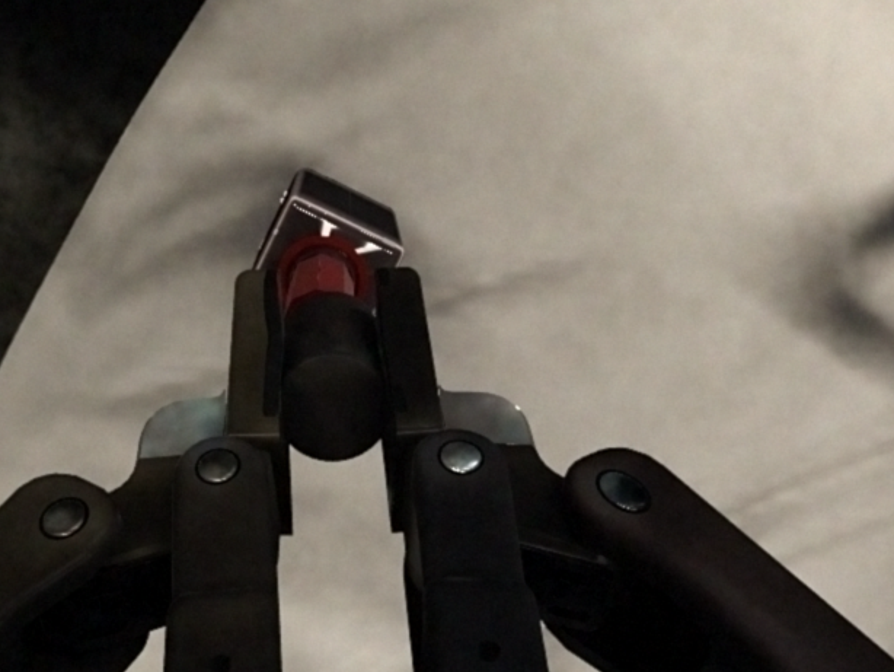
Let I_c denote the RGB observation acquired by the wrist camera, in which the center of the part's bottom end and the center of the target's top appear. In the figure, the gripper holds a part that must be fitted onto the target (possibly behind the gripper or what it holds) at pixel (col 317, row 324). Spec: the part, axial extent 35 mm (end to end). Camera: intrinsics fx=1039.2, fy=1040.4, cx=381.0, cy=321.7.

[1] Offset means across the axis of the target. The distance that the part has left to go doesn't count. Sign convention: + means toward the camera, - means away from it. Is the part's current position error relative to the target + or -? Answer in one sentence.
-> The error is -.

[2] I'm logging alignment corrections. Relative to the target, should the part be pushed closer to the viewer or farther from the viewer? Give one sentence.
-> It should be pushed closer to the viewer.

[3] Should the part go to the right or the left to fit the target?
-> It should go to the left.

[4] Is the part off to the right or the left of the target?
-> It's off to the right.

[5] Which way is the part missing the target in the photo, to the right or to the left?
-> It's missing it to the right.
